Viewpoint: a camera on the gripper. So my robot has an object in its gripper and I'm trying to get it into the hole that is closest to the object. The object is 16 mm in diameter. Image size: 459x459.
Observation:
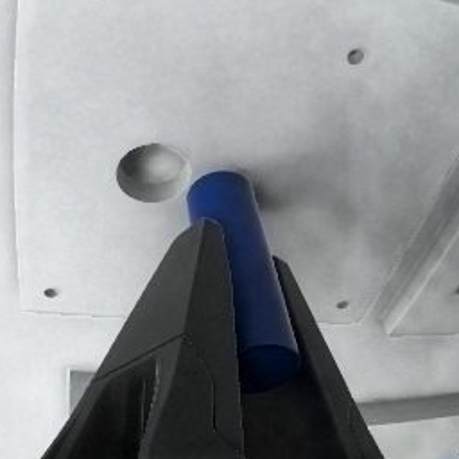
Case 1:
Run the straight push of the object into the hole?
Not yet. Move the object 15 mm to the left and 7 mm toward the viewer. Then guide it straight in.
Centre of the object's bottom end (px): [219, 196]
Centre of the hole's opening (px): [153, 175]
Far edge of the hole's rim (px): [158, 202]
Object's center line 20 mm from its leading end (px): [232, 256]
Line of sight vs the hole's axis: 38°
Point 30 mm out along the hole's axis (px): [159, 271]
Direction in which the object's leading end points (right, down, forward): [-0.17, -0.66, 0.73]
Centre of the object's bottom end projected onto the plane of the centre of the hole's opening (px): [218, 189]
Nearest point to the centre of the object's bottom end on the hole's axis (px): [153, 181]
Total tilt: 1°
